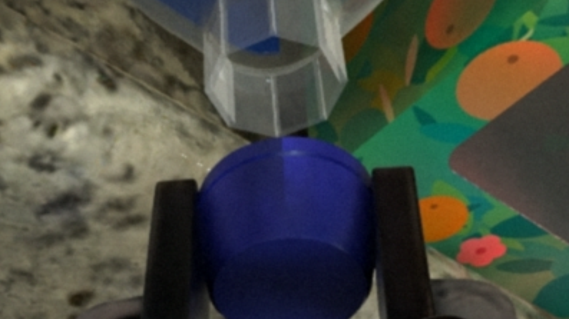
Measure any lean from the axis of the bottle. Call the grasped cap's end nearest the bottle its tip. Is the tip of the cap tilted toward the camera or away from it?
away
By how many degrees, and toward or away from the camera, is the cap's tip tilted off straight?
4 degrees, away from the camera.
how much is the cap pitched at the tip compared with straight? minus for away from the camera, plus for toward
-4°
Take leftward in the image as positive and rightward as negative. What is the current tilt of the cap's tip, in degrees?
-2°
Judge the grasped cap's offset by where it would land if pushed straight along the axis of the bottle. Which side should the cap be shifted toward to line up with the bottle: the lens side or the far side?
the lens side
